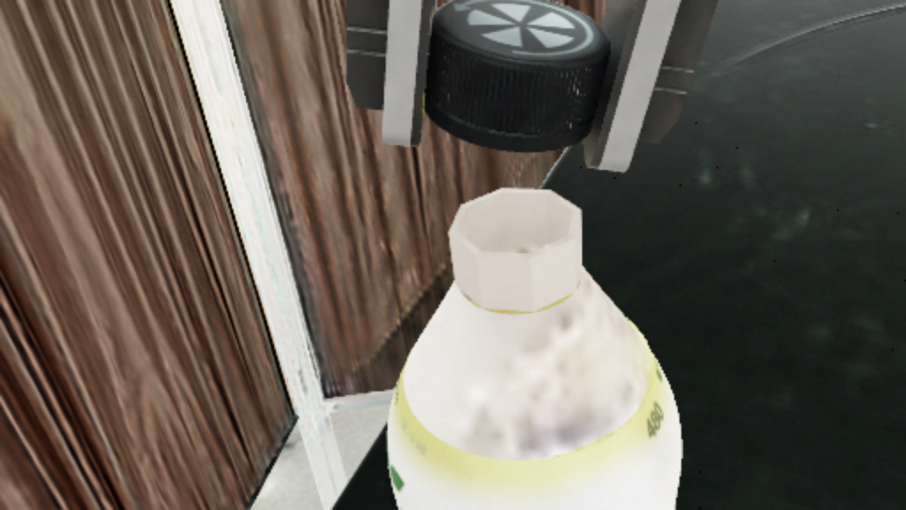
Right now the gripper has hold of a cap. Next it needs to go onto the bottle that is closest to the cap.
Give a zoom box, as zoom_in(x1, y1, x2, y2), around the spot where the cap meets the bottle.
zoom_in(330, 0, 710, 380)
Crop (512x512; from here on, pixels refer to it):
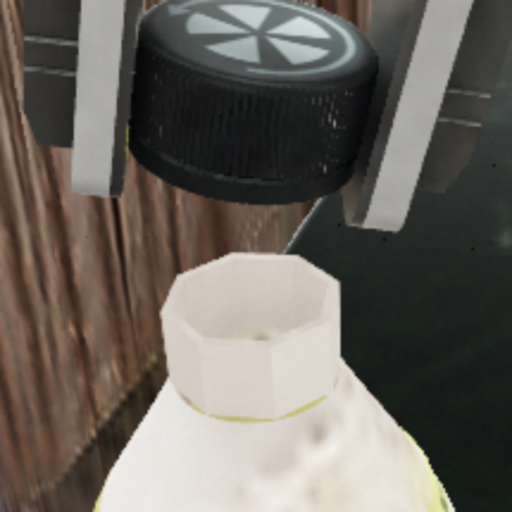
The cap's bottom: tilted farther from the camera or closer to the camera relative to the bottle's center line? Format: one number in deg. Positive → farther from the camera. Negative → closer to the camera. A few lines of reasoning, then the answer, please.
Bottom at [240, 146]
10 mm back along its center line: [251, 77]
If it were straight, that would be at [234, 76]
The difference has a component of 1.4 px closer to the camera
At about 2.85 px/mm, that's 1.4 / 2.85 = 0.5 mm
Its upper end leans asin(0.5 / 10) = 3° that way, so its bottom points farther from the camera
Answer: 3
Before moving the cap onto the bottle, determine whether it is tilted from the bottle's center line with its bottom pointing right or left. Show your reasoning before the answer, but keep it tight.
Bottom at [240, 146]
10 mm back along its center line: [251, 77]
If it were straight, that would be at [234, 76]
The difference has a component of 16.7 px right
At about 7.65 px/mm, that's 16.7 / 7.65 = 2.2 mm
Its upper end leans asin(2.2 / 10) = 13° that way, so its bottom points left
Answer: left
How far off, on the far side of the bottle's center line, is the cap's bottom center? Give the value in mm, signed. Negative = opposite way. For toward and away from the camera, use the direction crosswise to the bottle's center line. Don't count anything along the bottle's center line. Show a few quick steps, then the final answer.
Bottom at [240, 146], bottle at [250, 296]
Gap along the axis ≈ 20.9 mm
Pushed straight on, it lands at [251, 277]
Its miss has a component of 19.2 px farther from the camera
Scale that way ≈ 3.63 px/mm
Offset = 19.2 / 3.63 = 5.3 mm
Answer: 5.3
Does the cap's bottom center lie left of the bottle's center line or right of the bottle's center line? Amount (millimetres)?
0.4 mm right
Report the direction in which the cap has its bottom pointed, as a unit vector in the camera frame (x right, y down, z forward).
[-0.10, 0.79, 0.60]
